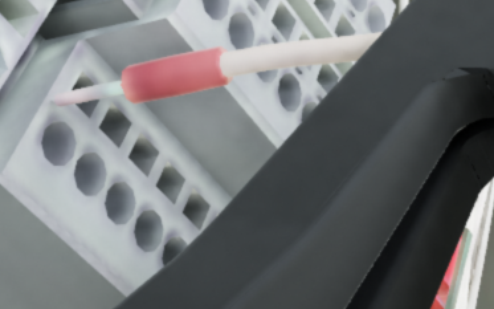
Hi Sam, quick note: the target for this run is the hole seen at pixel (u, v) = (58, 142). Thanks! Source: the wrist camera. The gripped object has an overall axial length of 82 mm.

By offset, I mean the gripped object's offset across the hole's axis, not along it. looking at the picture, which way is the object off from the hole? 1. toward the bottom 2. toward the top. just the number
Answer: 2

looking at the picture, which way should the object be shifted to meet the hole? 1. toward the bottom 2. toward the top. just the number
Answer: 1

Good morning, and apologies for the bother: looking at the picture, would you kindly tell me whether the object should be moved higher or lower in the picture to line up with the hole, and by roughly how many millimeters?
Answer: Lower, by 4.2 mm

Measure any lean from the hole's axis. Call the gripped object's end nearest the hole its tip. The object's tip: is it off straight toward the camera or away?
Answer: Toward, by 11.4°.

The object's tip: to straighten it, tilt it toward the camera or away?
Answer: Away, by 11.4°.

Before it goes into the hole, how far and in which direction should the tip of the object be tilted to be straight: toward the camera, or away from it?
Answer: 11.4° away from the camera
